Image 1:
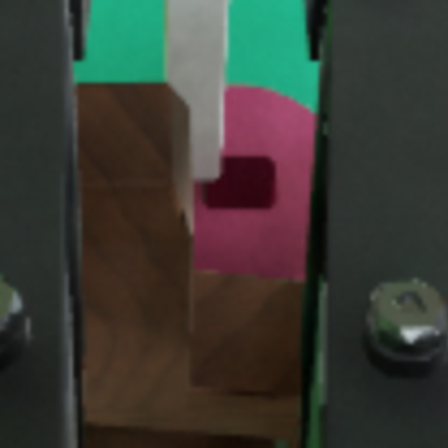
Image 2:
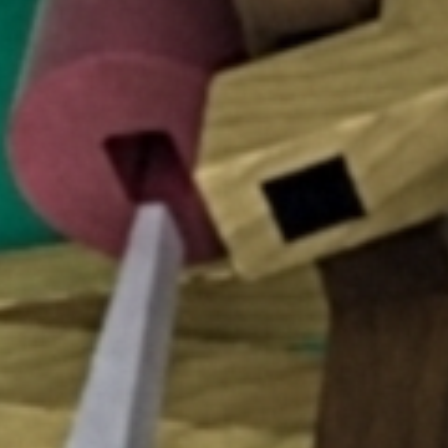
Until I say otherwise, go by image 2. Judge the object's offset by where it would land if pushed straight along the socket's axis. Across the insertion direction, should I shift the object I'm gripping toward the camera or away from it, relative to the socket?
I should shift it toward the camera.

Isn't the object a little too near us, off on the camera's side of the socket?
No

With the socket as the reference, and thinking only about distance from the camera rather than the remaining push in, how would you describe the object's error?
Further from the camera than the target

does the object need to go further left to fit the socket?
yes

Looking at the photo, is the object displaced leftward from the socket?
No

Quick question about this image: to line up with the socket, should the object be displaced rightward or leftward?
It should be displaced leftward.
